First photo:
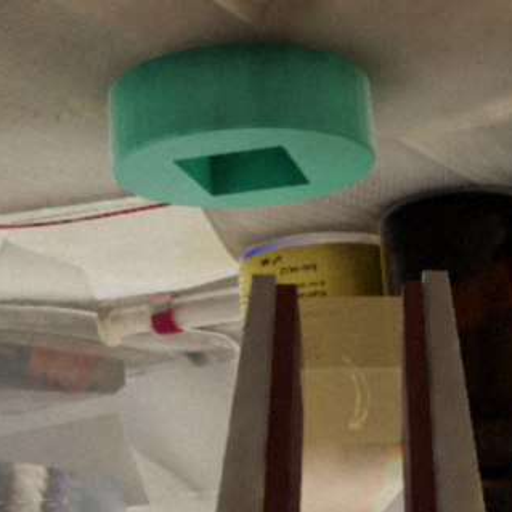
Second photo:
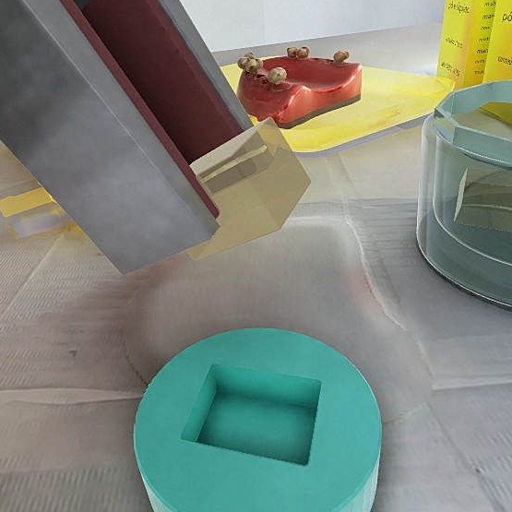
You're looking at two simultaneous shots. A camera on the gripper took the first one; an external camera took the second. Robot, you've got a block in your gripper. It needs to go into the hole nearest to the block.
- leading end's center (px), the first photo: (350,335)
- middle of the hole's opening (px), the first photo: (245,172)
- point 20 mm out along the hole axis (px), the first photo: (252,285)
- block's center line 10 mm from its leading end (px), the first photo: (351,386)
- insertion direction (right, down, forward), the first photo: [-0.08, -0.98, 0.19]
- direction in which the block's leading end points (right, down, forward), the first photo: [0.00, -0.76, 0.65]
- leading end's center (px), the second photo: (252,222)
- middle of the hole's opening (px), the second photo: (253,408)
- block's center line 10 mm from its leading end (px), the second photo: (222,177)
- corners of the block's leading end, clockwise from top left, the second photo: (231,216), (313,181), (280,230), (193,262)
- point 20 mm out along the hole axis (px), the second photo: (244,327)
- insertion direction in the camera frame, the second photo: [0.11, 0.85, 0.52]
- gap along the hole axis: 30.5 mm
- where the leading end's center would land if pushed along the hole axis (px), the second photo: (263,345)
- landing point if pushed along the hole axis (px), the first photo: (336,157)

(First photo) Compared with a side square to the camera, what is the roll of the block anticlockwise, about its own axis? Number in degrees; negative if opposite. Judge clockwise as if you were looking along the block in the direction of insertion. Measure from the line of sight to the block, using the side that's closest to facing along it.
-0.5

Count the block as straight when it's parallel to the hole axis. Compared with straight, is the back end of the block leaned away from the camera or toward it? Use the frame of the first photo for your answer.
Toward the camera

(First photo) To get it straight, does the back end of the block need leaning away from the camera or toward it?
Away from the camera

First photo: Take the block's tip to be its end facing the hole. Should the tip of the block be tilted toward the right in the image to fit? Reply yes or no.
no

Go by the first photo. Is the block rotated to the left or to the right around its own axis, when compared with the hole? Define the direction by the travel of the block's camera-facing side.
right

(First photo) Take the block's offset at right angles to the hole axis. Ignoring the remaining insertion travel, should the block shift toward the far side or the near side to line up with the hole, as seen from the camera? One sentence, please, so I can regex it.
It should shift toward the far side.

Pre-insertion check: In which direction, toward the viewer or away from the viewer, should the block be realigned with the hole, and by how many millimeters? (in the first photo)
Away from the viewer, 5.2 mm

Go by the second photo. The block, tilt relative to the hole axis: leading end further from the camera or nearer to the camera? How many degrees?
nearer, 11.1°
